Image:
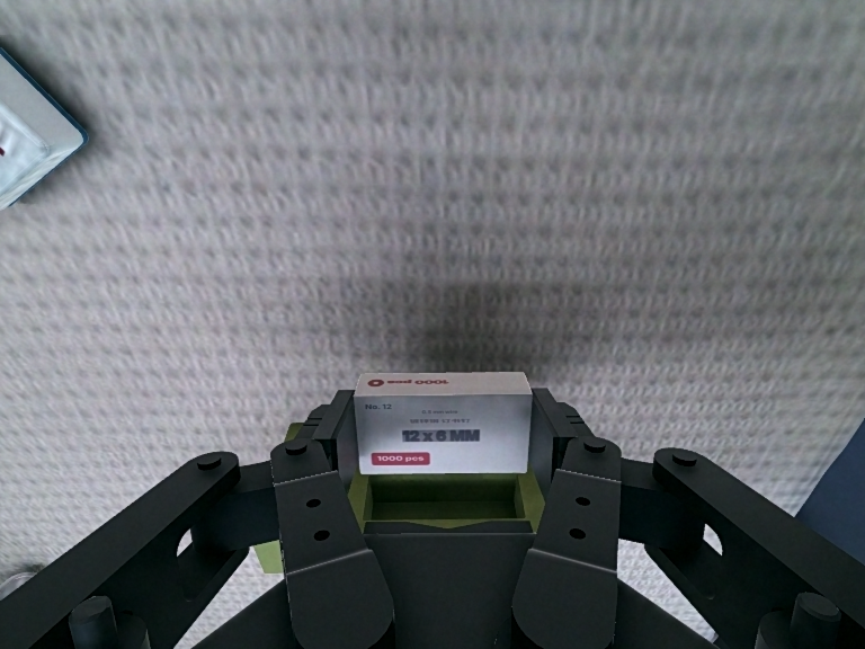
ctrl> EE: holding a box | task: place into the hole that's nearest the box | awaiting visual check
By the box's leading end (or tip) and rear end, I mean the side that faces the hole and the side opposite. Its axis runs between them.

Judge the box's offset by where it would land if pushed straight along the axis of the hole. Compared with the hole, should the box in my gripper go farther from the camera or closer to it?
It should go farther from the camera.

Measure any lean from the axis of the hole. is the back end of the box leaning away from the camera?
yes

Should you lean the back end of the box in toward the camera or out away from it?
toward

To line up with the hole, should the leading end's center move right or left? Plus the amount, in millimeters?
Left, 0.1 mm

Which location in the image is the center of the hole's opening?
[443, 495]

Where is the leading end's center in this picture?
[443, 459]

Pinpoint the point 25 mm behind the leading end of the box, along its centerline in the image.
[442, 396]

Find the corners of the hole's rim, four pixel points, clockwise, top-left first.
[368, 475], [517, 473], [525, 518], [362, 520]

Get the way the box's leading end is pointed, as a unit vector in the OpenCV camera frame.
[0.01, 0.93, 0.37]

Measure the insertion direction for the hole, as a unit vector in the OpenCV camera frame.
[0.02, 0.84, 0.55]

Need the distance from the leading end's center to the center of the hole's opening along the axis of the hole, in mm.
27.3 mm

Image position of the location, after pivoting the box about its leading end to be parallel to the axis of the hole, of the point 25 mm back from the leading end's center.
[442, 406]

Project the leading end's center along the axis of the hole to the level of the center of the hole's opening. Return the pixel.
[443, 508]
